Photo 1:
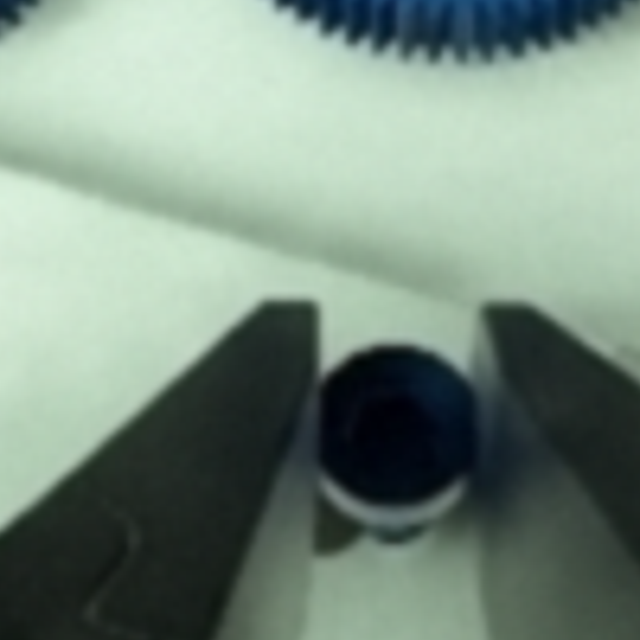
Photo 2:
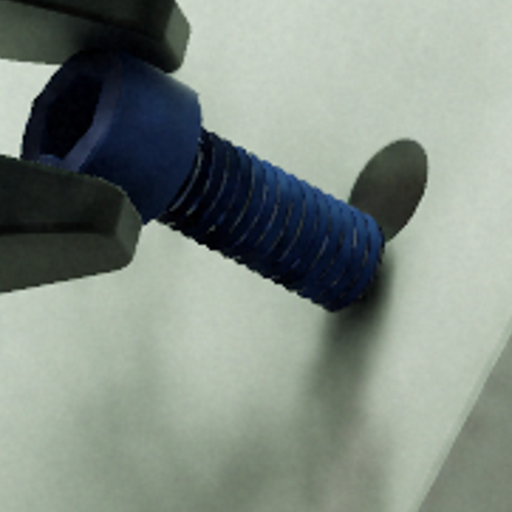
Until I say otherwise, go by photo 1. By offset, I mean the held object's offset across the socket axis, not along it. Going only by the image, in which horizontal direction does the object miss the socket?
Rightward
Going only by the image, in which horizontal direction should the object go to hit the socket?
Leftward
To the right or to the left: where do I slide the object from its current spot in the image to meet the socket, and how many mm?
To the left, 6 mm
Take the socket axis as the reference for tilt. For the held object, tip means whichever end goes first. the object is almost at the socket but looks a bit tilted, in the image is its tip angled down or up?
its tip is angled up.
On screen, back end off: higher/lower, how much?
Lower, 3°
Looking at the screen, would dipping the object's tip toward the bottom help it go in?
Yes
